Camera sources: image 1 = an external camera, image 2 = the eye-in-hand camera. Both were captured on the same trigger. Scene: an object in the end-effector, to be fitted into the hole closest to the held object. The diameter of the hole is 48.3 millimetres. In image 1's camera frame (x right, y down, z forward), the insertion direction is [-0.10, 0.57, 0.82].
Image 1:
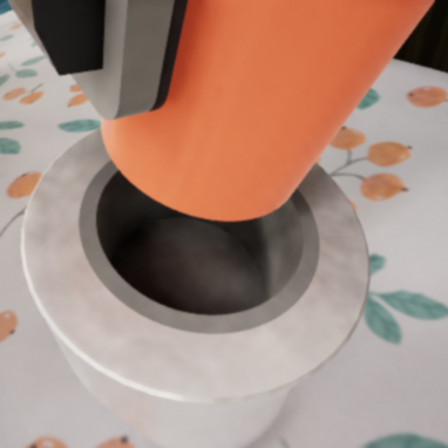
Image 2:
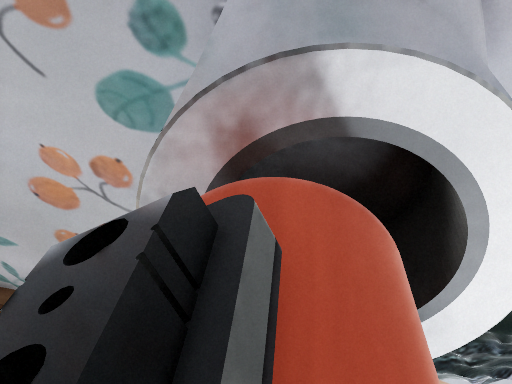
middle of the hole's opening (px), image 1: [201, 216]
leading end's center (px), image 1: [202, 143]
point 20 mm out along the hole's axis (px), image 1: [217, 151]
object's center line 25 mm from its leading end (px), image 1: [243, 28]
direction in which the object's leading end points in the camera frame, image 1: [-0.22, 0.55, 0.80]
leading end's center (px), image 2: [273, 287]
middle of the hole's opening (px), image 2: [336, 246]
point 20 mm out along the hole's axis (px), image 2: [340, 326]
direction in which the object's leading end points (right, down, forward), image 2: [0.08, -0.45, 0.89]
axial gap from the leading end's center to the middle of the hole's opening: 12 mm
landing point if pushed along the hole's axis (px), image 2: [277, 243]
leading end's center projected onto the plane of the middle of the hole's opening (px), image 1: [194, 180]
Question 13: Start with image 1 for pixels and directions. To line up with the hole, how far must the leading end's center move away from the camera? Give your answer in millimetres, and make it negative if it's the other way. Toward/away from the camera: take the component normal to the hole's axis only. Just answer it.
-11
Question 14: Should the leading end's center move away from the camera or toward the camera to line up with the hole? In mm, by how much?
toward, 11 mm
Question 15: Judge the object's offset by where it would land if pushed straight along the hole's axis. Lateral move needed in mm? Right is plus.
3 mm
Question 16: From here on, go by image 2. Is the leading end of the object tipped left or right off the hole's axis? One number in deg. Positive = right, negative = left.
-1
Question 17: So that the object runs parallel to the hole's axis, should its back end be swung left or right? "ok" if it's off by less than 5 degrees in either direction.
ok
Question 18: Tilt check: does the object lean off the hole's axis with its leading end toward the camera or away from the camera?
away
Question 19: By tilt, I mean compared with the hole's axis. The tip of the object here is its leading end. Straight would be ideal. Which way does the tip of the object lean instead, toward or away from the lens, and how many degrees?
Away from the lens, 7°
